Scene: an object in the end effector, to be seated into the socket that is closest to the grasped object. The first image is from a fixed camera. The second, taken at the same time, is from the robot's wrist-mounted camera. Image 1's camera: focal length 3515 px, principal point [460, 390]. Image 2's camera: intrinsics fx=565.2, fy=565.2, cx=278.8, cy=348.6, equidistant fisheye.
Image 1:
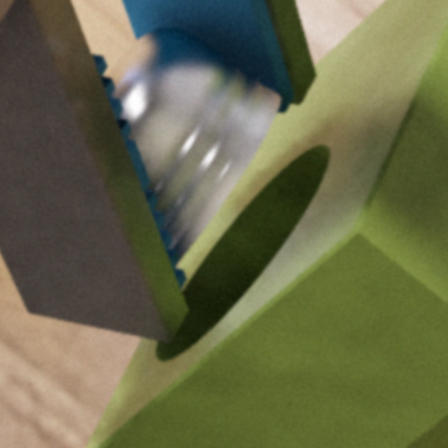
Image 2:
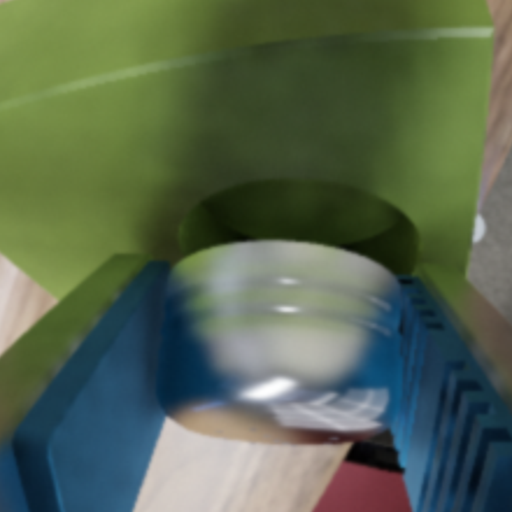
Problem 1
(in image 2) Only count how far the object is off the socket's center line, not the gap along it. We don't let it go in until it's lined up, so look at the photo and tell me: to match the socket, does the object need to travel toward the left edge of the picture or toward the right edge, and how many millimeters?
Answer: Toward the right edge, 2.0 mm

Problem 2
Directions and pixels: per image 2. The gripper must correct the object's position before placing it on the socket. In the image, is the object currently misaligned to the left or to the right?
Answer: To the left

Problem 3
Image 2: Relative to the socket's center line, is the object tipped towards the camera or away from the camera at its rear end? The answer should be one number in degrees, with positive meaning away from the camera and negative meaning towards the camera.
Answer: 5

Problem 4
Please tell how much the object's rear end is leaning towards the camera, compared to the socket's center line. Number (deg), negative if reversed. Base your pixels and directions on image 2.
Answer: -5

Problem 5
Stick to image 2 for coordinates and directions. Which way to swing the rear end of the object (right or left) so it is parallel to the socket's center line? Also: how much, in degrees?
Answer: Left, 1 degree

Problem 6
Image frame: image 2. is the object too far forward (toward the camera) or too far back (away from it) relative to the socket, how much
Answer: too far forward, 3.4 mm

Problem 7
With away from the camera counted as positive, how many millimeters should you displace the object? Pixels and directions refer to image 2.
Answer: 3.4 mm
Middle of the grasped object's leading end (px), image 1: [210, 195]
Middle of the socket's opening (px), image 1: [242, 252]
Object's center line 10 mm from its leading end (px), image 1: [151, 153]
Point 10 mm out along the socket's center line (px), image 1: [186, 208]
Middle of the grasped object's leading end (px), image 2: [284, 293]
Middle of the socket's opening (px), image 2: [300, 253]
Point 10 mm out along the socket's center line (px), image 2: [296, 311]
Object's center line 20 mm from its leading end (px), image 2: [276, 432]
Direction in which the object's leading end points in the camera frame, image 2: [0.05, -0.96, 0.27]
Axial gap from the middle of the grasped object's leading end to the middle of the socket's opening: 8.9 mm
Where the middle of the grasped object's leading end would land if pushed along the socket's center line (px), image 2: [288, 241]
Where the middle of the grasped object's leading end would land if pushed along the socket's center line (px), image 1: [259, 234]
